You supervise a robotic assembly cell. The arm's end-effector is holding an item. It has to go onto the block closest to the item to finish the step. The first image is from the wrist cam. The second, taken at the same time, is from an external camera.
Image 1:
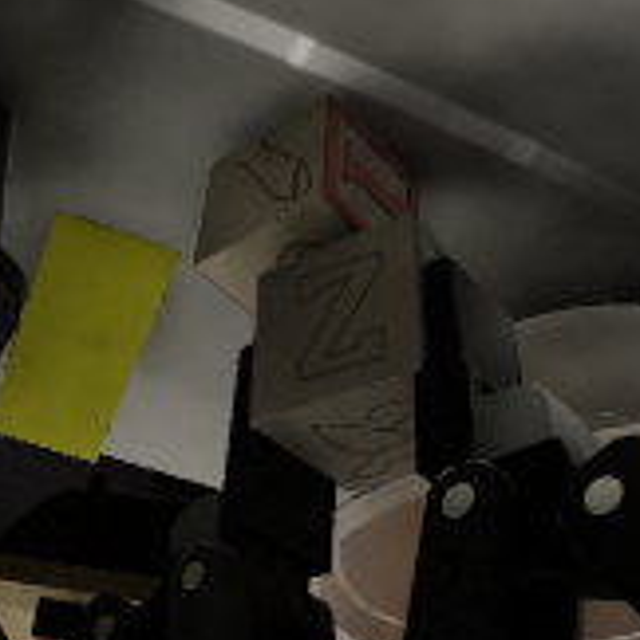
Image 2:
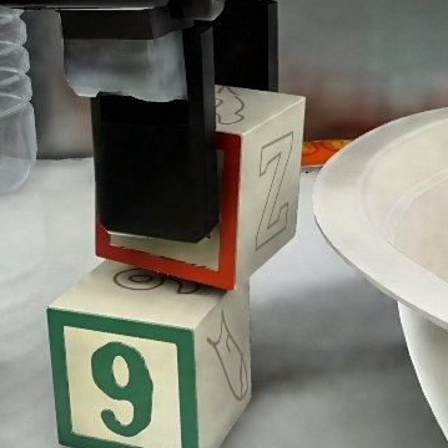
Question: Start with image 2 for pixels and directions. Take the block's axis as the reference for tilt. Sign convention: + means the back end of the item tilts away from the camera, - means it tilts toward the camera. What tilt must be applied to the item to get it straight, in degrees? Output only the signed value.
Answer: +2.5
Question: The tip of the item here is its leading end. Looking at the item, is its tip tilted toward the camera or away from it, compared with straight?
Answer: away
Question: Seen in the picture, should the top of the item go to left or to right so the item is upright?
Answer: left
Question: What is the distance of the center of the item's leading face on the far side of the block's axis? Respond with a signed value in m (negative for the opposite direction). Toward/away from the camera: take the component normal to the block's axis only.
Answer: 0.0087
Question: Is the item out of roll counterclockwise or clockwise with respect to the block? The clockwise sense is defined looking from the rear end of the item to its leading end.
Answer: clockwise
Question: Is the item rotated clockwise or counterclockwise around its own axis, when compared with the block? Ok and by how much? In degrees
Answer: clockwise, 5.2 degrees
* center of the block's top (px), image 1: (307, 279)
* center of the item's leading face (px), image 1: (377, 288)
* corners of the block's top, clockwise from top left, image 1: (189, 267), (324, 193), (424, 292), (293, 350)
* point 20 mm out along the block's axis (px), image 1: (300, 368)
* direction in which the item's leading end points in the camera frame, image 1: [0.06, -0.77, 0.64]
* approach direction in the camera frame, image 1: [0.10, -0.72, 0.69]
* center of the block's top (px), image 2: (150, 285)
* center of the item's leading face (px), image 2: (197, 246)
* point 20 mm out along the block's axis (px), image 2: (145, 186)
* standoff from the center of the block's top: 0.0043 m
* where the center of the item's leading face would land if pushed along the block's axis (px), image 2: (198, 266)
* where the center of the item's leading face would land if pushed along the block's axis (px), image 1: (377, 270)
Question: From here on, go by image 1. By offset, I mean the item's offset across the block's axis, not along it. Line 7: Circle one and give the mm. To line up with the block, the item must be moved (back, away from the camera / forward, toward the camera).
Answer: Back, away from the camera, 3.2 mm
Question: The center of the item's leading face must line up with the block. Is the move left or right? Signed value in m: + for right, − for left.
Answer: -0.0125
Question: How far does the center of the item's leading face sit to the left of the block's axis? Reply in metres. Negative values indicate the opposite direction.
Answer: -0.0125
